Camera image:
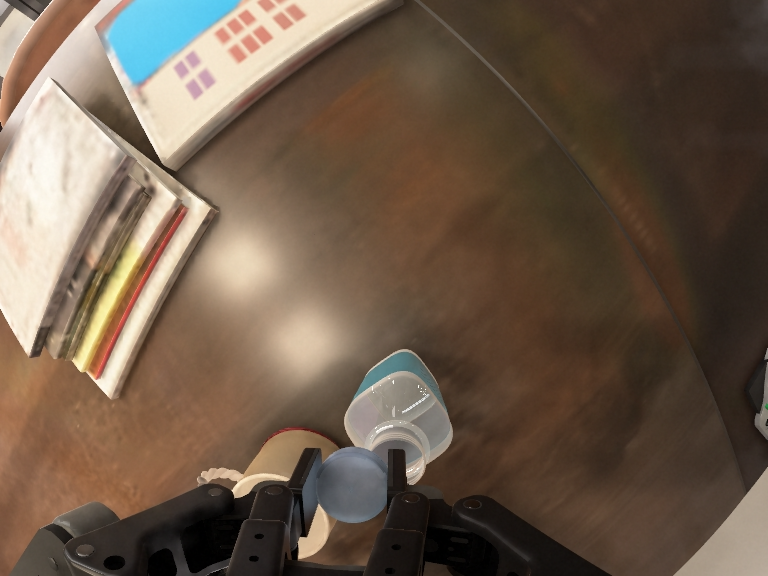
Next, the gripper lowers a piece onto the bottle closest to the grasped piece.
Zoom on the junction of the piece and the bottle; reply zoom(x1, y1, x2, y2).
zoom(240, 320, 490, 570)
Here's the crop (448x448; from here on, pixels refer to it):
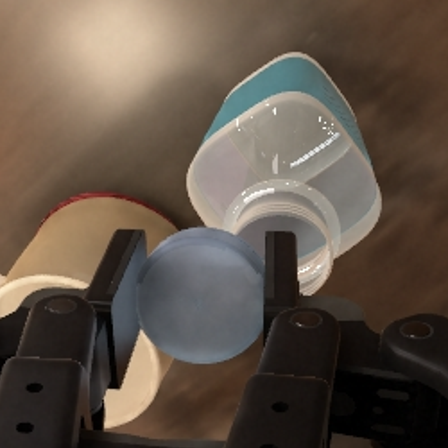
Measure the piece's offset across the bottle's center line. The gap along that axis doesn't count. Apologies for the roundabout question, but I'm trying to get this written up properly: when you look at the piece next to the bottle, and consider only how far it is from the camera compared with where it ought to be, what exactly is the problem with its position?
It's too far from the camera
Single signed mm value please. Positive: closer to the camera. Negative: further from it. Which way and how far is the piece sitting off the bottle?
-7.2
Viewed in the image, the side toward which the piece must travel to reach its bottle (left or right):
Right
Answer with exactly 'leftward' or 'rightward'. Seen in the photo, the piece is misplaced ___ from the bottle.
leftward
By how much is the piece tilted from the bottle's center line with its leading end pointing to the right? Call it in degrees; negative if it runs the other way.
-1
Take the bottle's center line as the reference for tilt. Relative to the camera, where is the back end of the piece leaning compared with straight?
Toward the camera
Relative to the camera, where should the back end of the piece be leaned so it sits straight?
Away from the camera
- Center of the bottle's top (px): [279, 259]
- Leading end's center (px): [205, 287]
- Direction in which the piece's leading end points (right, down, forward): [0.00, 0.27, 0.96]
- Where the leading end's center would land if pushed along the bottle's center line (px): [209, 272]
